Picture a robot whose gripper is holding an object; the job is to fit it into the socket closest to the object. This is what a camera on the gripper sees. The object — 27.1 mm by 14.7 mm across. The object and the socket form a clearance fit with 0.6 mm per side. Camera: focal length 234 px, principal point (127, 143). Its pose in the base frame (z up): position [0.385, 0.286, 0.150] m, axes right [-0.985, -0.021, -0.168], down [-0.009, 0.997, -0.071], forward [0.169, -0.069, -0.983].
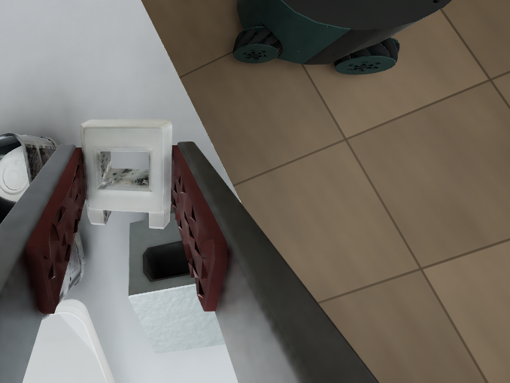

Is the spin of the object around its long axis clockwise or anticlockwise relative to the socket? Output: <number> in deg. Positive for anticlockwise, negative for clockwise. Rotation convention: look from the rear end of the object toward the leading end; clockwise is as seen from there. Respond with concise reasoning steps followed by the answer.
Across its leading end, its midline runs from (91, 217) to (168, 222)
Matched to the socket, that would run from (90, 219) to (168, 219)
So it's rolled about 6° clockwise
Answer: -6
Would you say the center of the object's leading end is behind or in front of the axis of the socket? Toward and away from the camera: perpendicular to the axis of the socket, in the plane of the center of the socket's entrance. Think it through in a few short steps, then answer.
Leading end at (129, 219), socket at (177, 258)
Gap along the axis ≈ 37.5 mm
Pushed straight in, it lands at (157, 290)
Its miss has a component of 23.3 px toward the viewer
Scale that way ≈ 2.2 px/mm
Offset = 23.3 / 2.2 = 10.6 mm
Answer: in front
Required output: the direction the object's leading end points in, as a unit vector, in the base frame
[0.00, 0.95, -0.32]
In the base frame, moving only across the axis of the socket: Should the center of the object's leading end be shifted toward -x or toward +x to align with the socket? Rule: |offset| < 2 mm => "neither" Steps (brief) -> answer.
Move to the right ≈ 12.3 mm, along [-0.92, -0.36, -0.16]
Move away from the viewer ≈ 10.6 mm, along [0.31, -0.42, -0.85]
x: 12.3 × -0.92 + 10.6 × 0.31 = -8.0 mm
Answer: -x
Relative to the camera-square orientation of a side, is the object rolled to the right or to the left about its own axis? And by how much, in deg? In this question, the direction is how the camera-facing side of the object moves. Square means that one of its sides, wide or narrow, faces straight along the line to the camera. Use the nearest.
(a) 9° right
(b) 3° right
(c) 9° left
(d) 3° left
c
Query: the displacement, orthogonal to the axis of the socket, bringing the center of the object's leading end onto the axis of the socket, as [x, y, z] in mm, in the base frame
[-8.0, -8.8, -11.0]
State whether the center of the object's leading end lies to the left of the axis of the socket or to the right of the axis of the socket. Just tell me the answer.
left
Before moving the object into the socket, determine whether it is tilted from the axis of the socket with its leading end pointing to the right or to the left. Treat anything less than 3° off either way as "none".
left
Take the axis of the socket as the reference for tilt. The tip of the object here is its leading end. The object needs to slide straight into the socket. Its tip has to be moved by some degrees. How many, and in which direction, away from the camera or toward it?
7 degrees, away from the camera.
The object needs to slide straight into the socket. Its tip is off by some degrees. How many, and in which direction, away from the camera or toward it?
7 degrees, toward the camera.
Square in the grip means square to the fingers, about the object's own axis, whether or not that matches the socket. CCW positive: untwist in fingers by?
+9°
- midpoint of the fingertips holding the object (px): (127, 169)
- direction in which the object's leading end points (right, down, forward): [0.03, 0.97, 0.25]
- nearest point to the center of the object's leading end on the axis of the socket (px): (155, 190)
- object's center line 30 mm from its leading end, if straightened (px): (97, 141)
